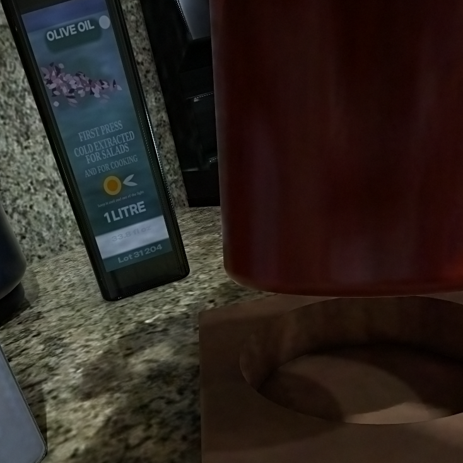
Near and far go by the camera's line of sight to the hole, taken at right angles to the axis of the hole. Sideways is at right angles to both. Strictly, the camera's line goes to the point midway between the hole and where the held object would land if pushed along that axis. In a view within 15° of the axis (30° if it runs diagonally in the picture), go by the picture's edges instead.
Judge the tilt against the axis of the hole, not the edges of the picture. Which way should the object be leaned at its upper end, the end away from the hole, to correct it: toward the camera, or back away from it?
Toward the camera
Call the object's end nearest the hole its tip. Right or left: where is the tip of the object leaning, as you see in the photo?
left
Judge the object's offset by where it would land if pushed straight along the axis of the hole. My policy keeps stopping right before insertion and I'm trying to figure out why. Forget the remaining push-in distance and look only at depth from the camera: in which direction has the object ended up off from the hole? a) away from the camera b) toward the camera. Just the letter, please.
b
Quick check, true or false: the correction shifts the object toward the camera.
False
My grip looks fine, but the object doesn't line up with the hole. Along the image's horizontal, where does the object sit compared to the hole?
To the right of it.
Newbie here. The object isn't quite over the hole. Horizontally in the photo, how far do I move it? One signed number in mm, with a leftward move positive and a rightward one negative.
+0.7 mm
